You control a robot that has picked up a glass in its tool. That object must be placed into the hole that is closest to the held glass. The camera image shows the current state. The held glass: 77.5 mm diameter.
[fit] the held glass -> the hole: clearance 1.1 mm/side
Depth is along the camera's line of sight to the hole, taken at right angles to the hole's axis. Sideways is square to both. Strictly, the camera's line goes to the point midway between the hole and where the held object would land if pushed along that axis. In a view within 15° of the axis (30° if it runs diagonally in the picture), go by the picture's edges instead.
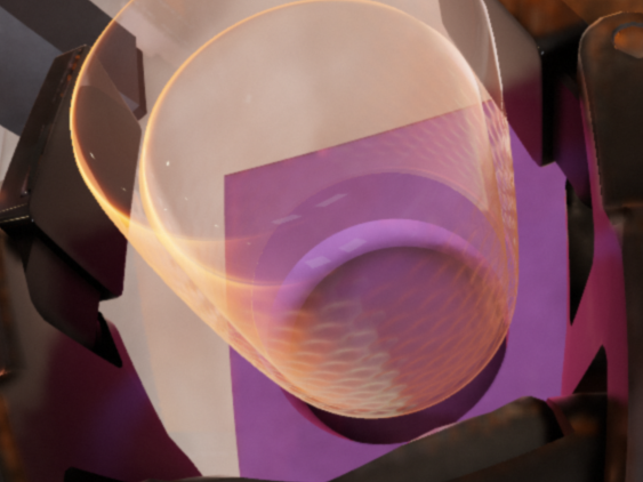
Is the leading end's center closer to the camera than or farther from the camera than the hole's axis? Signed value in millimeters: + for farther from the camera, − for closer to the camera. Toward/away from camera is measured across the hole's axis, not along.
2.5

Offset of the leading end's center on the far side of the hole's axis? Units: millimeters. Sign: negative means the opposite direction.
2.5

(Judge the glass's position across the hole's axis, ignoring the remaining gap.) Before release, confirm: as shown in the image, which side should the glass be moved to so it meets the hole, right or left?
Left

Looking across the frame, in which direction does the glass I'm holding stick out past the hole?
To the right.

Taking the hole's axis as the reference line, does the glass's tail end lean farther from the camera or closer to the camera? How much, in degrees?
closer, 1 degree

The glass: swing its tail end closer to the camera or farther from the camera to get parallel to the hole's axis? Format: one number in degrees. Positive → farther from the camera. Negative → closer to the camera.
1
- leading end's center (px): [375, 281]
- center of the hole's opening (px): [383, 324]
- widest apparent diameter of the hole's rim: 245 px
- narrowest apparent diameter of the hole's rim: 221 px
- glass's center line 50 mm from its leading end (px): [331, 192]
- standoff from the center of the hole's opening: 28.0 mm
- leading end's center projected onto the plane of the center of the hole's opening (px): [392, 311]
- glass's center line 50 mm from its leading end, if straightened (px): [327, 189]
